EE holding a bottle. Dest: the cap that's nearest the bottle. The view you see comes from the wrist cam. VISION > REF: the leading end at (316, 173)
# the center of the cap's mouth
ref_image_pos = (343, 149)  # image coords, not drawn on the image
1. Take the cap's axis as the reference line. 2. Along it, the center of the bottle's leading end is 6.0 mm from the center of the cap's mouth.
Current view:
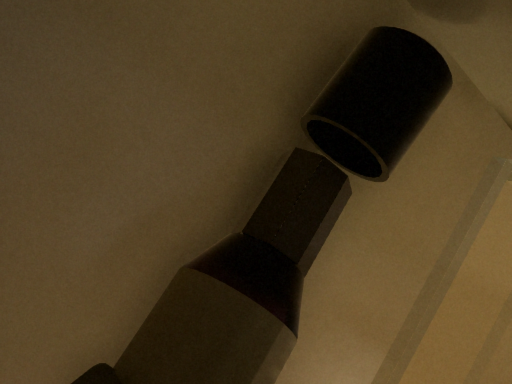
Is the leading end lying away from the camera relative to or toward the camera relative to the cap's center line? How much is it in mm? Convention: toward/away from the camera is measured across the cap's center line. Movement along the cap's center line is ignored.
away, 4.7 mm
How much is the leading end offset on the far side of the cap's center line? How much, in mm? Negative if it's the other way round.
4.7
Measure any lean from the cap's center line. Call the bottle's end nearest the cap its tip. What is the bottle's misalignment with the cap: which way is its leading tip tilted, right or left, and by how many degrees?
Left, 5 degrees
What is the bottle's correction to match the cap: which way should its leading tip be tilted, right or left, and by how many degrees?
Right, 5 degrees
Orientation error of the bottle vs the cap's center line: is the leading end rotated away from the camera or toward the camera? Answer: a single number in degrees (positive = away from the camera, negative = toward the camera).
11
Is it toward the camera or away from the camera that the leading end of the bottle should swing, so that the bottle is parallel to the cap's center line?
toward
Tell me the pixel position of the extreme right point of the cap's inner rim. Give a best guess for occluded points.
(380, 176)
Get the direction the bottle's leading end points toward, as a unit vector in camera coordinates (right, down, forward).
[0.51, -0.78, 0.36]
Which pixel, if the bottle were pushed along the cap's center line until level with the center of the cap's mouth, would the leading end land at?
(333, 151)
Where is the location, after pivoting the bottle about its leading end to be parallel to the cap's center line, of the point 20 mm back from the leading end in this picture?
(259, 251)
